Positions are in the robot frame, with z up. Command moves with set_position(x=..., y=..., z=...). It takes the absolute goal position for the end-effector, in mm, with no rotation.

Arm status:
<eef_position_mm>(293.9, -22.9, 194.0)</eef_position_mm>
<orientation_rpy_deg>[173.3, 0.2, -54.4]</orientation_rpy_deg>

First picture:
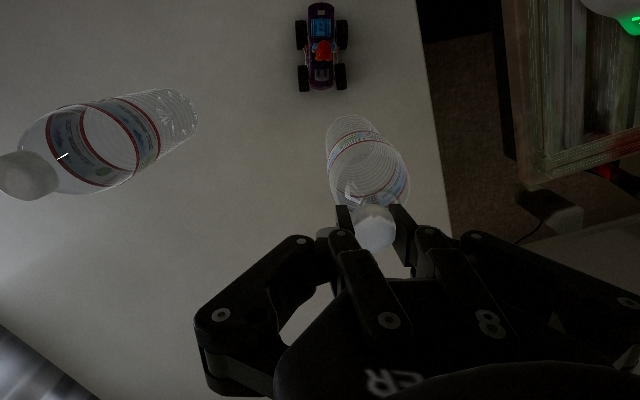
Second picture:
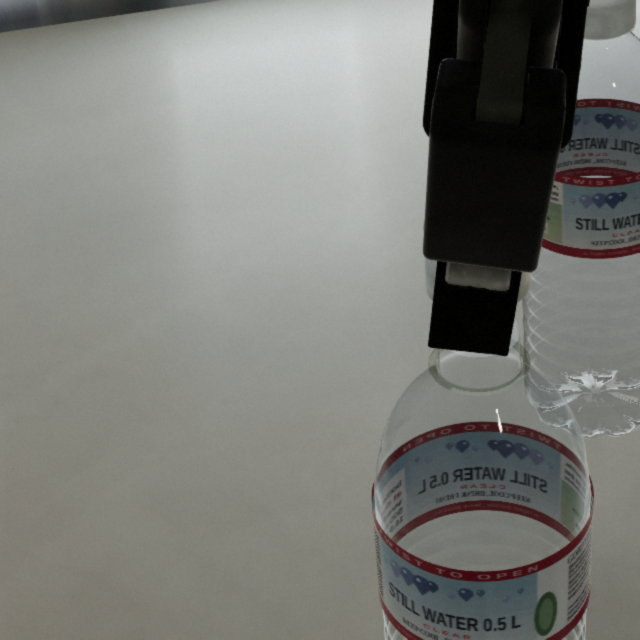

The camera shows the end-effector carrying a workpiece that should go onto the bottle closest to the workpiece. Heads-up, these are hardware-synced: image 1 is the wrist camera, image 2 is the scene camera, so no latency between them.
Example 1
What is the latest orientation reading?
[173.3, 0.2, -54.4]
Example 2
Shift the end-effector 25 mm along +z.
set_position(x=293.9, y=-22.9, z=219.0)
